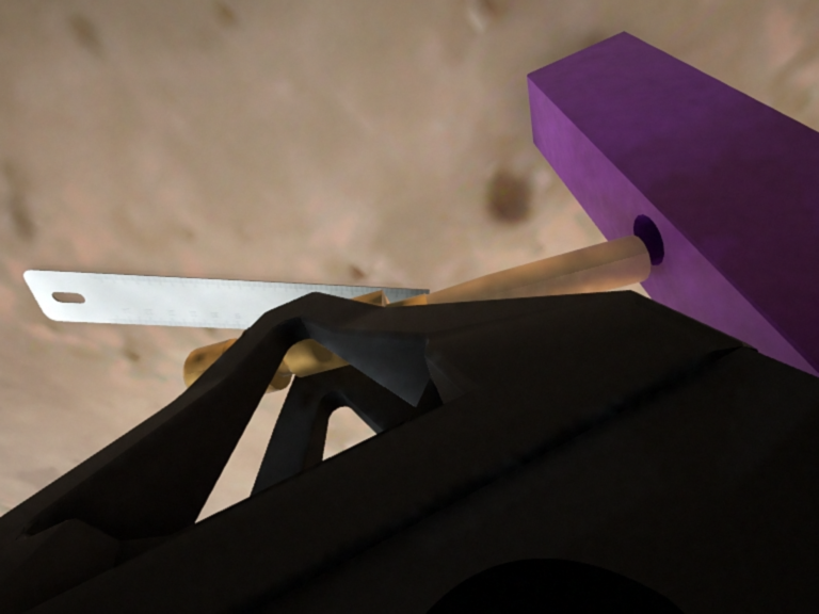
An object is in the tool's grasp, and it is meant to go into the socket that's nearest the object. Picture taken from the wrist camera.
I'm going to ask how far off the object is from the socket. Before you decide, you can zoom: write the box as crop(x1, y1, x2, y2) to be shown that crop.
crop(490, 150, 730, 390)
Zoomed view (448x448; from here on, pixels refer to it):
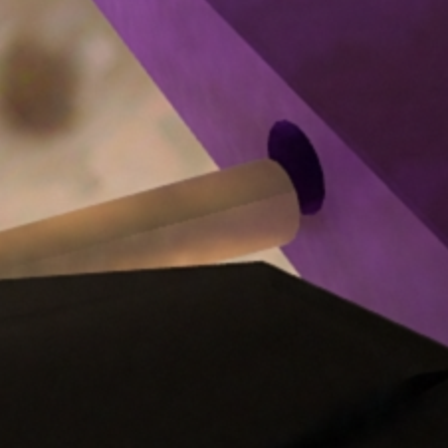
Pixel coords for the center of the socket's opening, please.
x=294, y=168
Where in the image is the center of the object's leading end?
x=272, y=201
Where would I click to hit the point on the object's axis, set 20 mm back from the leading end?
x=106, y=246
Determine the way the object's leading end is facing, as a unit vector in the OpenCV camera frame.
[0.96, -0.26, -0.10]
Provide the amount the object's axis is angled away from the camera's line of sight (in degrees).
63
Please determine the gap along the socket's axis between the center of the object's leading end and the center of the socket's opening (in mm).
3.4
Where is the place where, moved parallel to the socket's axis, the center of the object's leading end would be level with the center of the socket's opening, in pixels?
x=301, y=191
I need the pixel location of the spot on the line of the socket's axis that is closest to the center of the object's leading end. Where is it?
x=264, y=178
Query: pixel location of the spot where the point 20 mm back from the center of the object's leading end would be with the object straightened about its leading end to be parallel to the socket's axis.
x=106, y=256
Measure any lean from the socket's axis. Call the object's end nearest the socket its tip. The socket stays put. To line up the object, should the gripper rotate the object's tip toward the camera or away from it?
Rotate the tip 5° toward the camera.
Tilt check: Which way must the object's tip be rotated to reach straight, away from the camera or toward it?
The tip must be rotated 5° toward the camera.
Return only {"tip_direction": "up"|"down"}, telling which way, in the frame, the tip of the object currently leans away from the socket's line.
{"tip_direction": "down"}
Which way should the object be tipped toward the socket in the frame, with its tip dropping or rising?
rising
